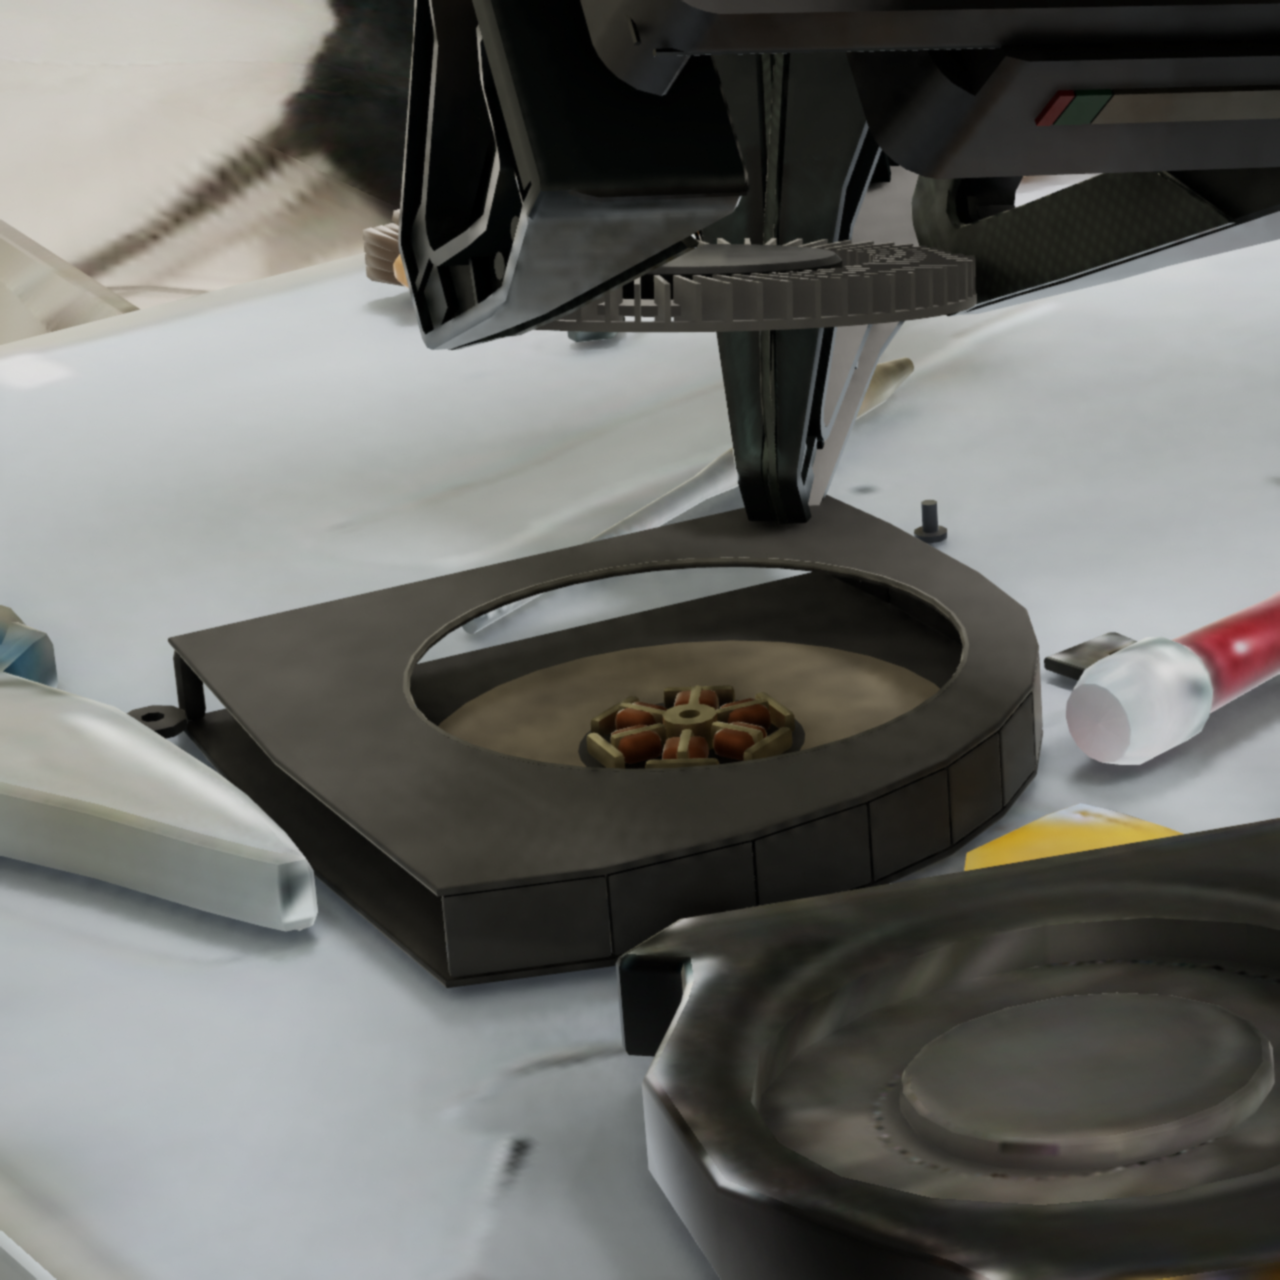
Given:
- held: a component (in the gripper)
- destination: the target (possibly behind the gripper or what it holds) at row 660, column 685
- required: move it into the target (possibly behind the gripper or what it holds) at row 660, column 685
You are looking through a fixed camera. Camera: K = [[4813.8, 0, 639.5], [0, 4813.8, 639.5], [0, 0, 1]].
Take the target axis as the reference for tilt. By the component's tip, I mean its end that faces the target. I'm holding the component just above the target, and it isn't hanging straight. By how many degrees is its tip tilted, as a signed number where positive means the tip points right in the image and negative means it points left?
-3.4°

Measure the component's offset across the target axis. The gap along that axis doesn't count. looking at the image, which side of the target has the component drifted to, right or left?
right

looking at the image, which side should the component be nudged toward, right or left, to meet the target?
left

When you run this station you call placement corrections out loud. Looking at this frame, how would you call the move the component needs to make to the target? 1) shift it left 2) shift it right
1

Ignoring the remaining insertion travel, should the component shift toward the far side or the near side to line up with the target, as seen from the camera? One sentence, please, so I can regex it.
It should shift toward the far side.

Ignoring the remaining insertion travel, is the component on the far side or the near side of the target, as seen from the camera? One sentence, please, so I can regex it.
It is on the near side.

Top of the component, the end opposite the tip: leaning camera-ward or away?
Away

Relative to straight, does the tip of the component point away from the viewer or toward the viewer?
toward
